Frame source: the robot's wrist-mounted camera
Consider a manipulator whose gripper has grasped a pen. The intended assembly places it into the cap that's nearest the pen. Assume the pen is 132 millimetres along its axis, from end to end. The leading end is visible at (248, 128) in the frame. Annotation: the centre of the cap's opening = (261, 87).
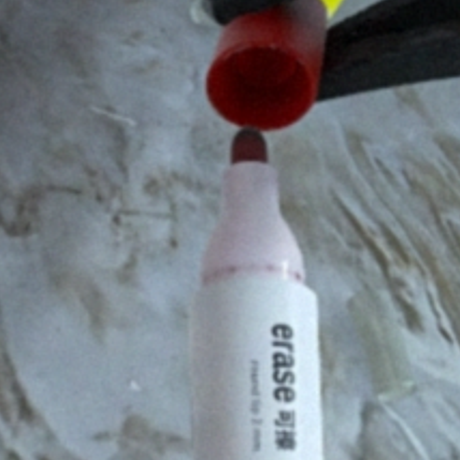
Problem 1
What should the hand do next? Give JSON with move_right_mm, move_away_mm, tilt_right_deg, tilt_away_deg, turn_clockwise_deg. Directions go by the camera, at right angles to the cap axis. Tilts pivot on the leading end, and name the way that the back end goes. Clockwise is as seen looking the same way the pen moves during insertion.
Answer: {"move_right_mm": 0.4, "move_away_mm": -2.6, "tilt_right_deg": -10, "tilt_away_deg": -27, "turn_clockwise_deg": 0}
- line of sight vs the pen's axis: 55.1°
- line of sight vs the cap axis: 23.7°
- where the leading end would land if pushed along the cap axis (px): (254, 101)
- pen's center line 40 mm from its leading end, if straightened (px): (209, 315)
